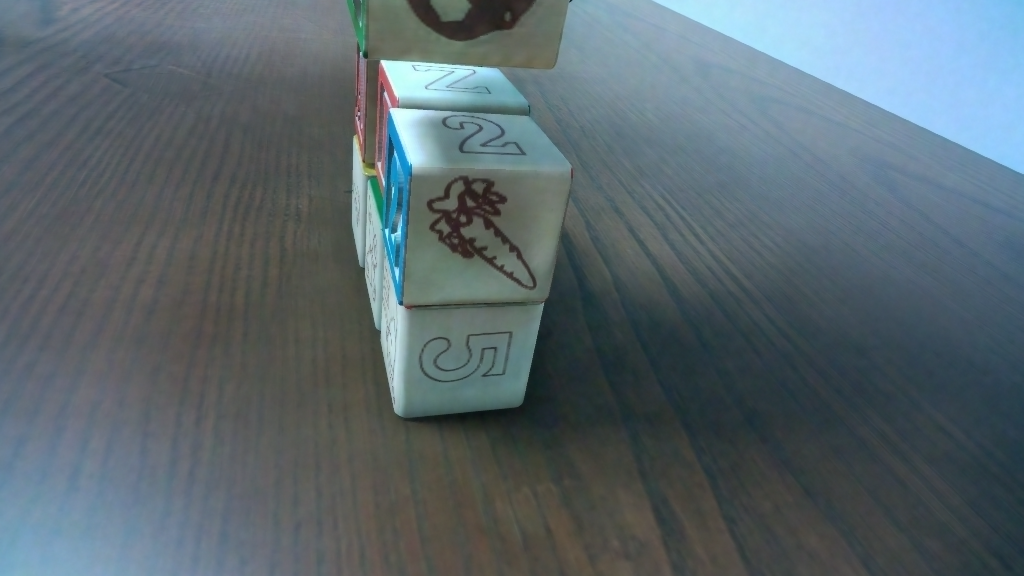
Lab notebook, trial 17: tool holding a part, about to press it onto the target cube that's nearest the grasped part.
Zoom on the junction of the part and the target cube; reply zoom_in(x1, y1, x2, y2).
zoom_in(240, 0, 740, 500)
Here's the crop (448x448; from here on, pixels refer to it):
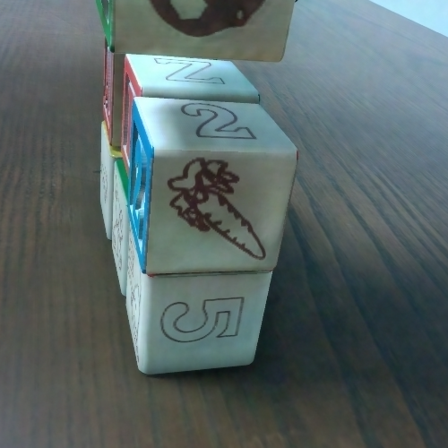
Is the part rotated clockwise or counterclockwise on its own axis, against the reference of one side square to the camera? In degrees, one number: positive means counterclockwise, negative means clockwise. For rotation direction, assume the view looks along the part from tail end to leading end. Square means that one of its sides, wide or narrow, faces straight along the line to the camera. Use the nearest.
+13.0
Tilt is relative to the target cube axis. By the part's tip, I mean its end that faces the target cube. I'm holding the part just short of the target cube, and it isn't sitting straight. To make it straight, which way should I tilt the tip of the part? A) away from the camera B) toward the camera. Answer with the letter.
B
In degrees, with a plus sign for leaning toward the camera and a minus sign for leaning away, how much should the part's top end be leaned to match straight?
-5.1°
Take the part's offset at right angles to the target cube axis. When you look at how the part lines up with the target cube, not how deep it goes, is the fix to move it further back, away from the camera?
Yes
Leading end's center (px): (183, 32)
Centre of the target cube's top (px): (212, 120)
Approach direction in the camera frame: [-0.15, 0.83, 0.54]
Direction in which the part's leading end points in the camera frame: [-0.16, 0.78, 0.61]
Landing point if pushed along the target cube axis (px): (175, 118)
